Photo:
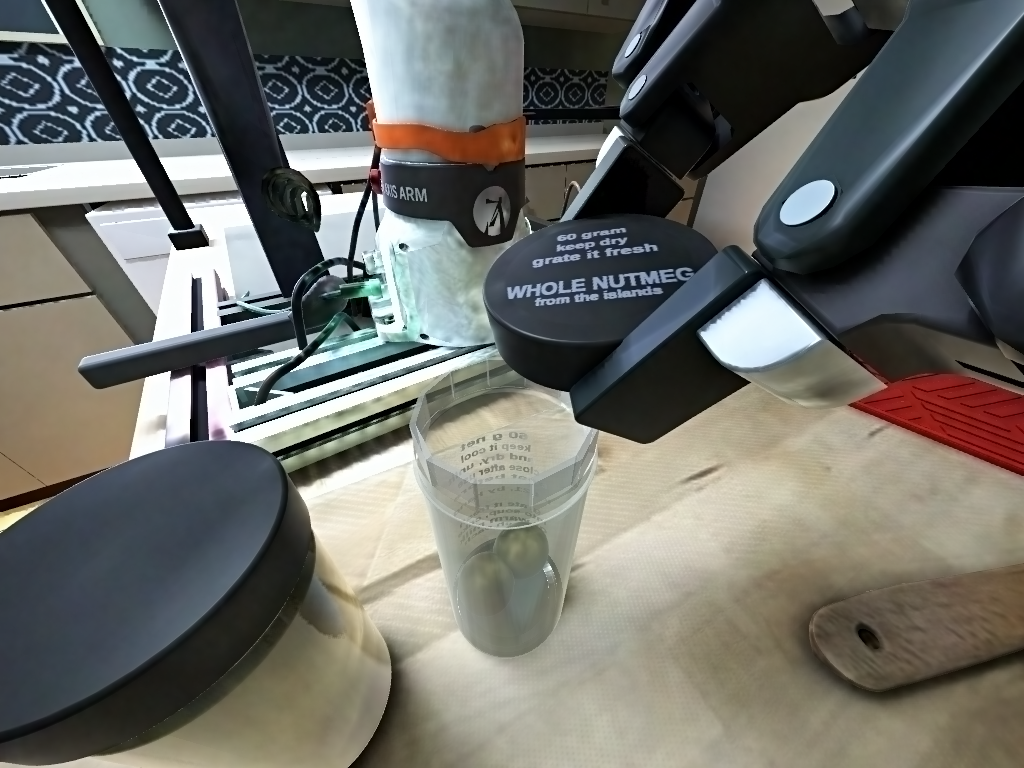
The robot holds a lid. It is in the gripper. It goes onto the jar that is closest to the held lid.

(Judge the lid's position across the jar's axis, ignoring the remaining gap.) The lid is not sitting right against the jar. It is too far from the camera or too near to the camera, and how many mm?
Too far from the camera, by 18.6 mm.
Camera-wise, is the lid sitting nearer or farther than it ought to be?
farther
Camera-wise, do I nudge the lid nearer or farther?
nearer
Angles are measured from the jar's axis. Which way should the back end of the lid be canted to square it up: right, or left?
It should be canted right.
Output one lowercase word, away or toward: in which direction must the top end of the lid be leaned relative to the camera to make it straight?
away
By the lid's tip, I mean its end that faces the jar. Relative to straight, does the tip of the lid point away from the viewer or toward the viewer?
away
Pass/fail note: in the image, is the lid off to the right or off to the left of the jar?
Off to the right
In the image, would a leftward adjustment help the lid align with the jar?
Yes
